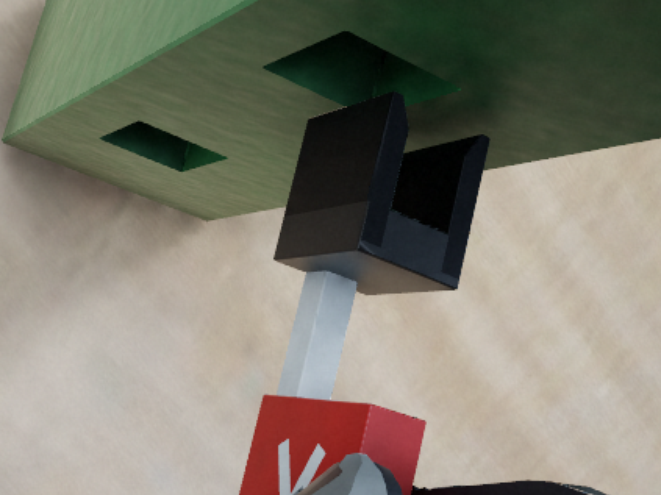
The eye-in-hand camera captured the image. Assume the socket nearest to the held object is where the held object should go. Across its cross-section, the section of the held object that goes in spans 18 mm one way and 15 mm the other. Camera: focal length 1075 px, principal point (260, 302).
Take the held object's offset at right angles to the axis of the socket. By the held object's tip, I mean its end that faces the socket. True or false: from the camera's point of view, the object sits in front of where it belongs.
False

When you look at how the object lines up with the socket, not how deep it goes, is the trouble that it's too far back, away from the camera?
Yes

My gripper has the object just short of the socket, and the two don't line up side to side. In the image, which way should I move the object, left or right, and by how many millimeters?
Left, 6 mm

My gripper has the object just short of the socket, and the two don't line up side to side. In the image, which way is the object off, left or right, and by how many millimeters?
Right, 6 mm

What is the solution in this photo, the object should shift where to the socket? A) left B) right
A

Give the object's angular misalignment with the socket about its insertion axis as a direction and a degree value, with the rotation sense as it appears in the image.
clockwise 2 deg

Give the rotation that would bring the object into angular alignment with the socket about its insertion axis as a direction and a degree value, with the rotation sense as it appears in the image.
anticlockwise 2 deg

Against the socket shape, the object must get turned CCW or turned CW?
CCW
